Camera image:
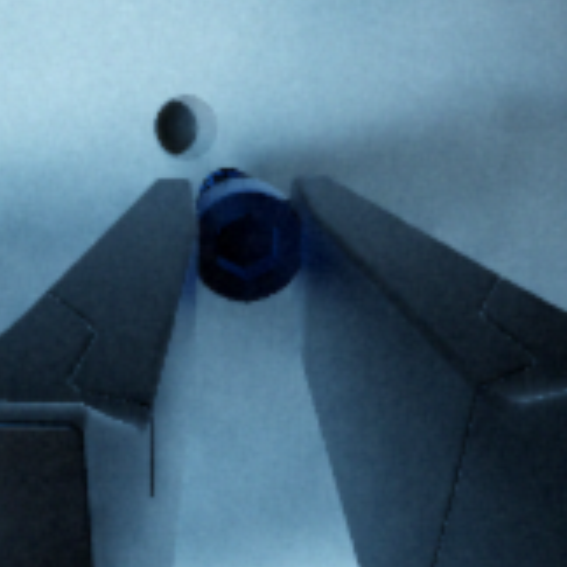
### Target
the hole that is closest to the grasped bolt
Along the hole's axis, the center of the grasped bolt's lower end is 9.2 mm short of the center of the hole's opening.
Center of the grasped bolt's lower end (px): (227, 196)
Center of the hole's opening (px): (186, 126)
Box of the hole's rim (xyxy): [156, 95, 217, 158]
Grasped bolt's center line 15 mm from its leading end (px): (237, 220)
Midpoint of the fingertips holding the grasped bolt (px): (229, 221)
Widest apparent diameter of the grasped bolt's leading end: 60 px
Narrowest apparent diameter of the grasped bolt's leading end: 57 px
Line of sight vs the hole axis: 11°
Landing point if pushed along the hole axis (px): (212, 192)

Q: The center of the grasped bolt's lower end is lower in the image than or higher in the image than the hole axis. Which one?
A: Lower

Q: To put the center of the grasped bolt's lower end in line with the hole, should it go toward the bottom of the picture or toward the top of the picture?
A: Up

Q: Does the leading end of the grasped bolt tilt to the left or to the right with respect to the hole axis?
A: Right

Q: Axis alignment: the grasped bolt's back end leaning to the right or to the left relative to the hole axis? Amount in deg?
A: 9° left

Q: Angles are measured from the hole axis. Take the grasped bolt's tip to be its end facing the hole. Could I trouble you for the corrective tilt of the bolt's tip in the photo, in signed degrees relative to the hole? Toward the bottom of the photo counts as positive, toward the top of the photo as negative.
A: +8°

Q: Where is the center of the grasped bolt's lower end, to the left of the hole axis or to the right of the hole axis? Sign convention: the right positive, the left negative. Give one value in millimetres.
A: 3.7

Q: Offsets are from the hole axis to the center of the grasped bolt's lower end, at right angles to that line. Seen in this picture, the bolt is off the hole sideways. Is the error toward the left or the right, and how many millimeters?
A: Toward the right, 3.7 mm
